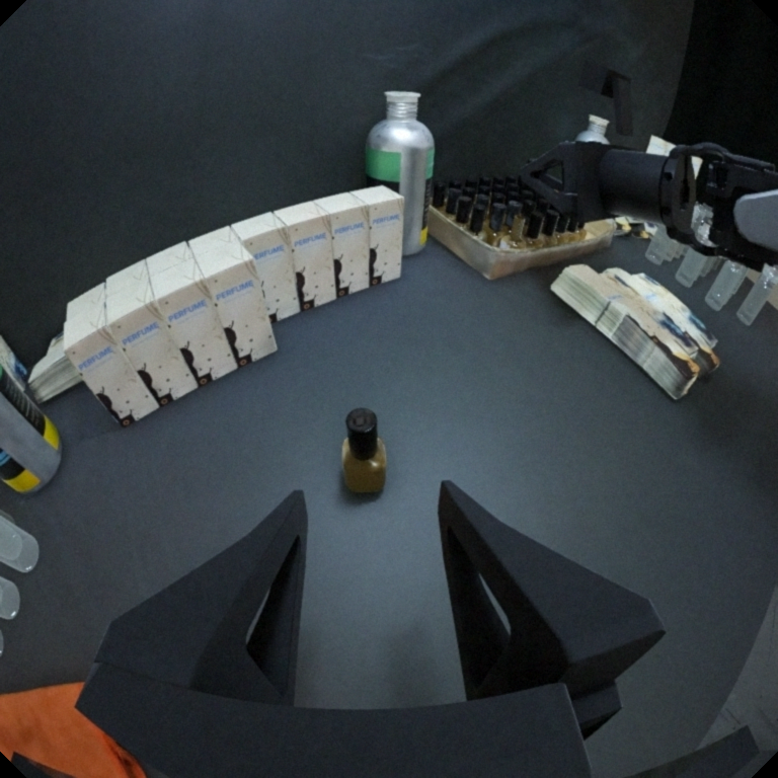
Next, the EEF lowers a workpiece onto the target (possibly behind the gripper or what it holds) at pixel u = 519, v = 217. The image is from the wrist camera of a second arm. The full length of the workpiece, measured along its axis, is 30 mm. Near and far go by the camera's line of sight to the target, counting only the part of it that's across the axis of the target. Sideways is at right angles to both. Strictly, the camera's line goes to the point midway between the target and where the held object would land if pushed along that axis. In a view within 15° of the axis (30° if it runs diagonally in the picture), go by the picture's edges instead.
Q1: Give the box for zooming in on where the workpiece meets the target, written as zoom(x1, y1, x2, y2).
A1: zoom(470, 150, 580, 260)
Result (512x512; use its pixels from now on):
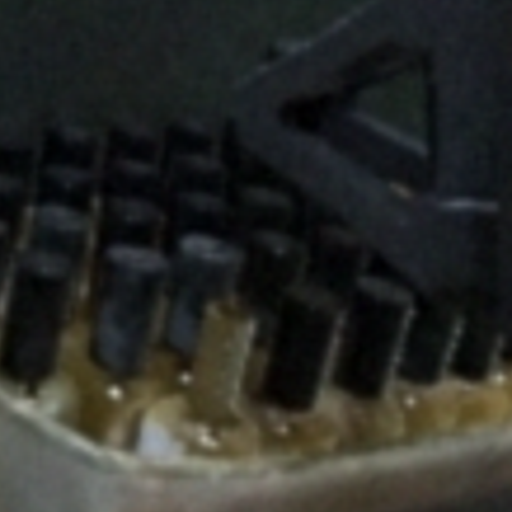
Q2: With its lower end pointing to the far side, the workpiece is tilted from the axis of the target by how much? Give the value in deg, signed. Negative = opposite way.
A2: 2
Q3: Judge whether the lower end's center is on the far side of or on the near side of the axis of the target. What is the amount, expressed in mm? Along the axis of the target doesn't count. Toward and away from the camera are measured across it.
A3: Hard to tell from this view: somewhere between 8.0 mm to the near side and 6.0 mm to the far side. A closer look or another angle would help.
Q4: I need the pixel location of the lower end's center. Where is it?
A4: (278,169)
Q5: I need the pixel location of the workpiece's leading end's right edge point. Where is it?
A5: (312,178)
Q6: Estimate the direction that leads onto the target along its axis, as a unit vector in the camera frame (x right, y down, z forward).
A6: [-0.02, 0.63, 0.78]
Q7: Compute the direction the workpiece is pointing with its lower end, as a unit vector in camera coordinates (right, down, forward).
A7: [-0.01, 0.60, 0.80]
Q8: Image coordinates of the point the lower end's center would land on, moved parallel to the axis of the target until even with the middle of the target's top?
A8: (242,321)
